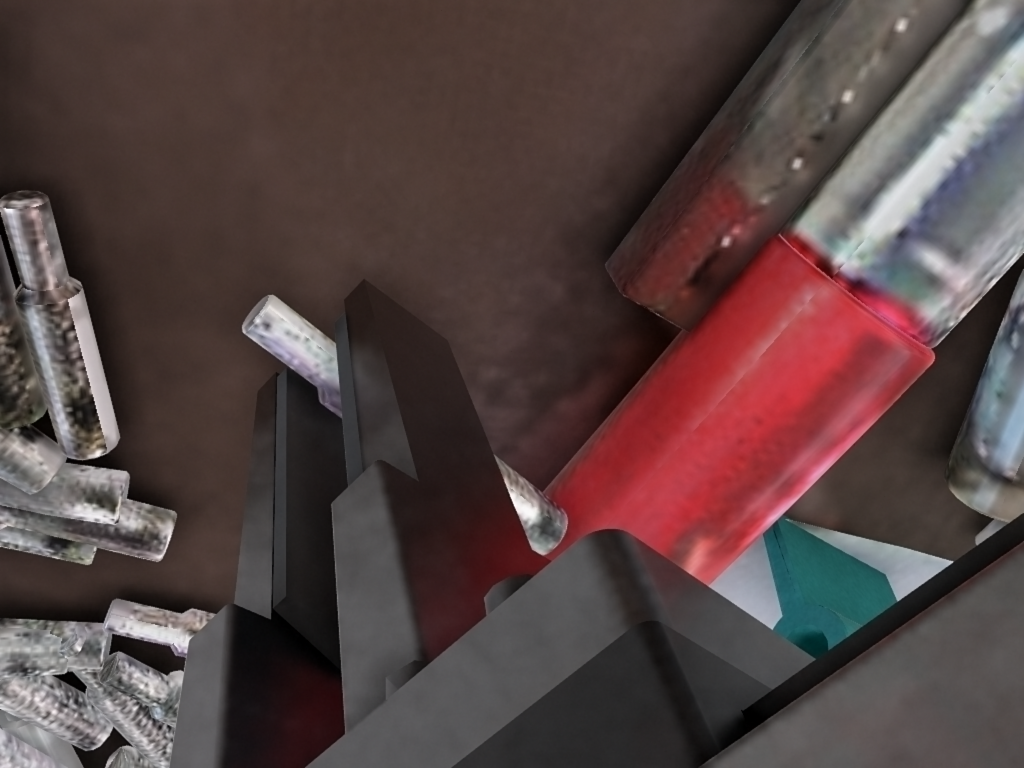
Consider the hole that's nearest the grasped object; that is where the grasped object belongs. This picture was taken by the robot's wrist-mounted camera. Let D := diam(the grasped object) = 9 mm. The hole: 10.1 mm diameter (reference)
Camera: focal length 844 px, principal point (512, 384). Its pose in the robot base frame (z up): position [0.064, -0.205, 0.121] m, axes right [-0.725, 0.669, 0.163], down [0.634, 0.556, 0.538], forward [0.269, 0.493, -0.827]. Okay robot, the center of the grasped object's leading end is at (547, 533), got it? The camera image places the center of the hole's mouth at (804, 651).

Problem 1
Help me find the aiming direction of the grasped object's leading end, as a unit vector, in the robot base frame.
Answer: [-0.01, 1.00, 0.05]
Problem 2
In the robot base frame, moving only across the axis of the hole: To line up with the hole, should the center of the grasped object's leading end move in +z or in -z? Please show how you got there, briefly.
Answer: Move down in the image ≈ -0.2 mm, along [0.83, 0.15, 0.53]
Move away from the camera ≈ -3.6 mm, along [0.52, 0.09, -0.85]
z: -0.2 × 0.53 + -3.6 × -0.85 = 3.0 mm
So: +z
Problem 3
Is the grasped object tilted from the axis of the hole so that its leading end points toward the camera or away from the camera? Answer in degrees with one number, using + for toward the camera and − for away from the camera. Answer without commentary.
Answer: -3
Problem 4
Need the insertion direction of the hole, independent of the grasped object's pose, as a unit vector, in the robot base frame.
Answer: [-0.18, 0.98, 0.00]
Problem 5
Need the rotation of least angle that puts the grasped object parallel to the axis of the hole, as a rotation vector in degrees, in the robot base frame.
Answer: [-3, -1, 10]
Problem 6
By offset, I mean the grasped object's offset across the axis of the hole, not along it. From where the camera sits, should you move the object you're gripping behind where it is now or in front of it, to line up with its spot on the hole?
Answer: In front
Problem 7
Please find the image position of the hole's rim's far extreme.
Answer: (784, 642)
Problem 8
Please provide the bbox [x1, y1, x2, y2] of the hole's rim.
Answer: [782, 624, 828, 679]
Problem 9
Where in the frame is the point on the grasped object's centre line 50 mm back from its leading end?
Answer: (290, 338)
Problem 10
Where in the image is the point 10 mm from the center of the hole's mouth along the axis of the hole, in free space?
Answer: (768, 635)
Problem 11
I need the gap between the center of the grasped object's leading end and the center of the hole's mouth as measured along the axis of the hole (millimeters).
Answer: 58.4 mm
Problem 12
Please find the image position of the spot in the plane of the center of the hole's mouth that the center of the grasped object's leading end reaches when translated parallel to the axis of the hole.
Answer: (789, 645)
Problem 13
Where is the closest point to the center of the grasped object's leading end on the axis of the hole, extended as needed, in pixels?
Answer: (559, 537)
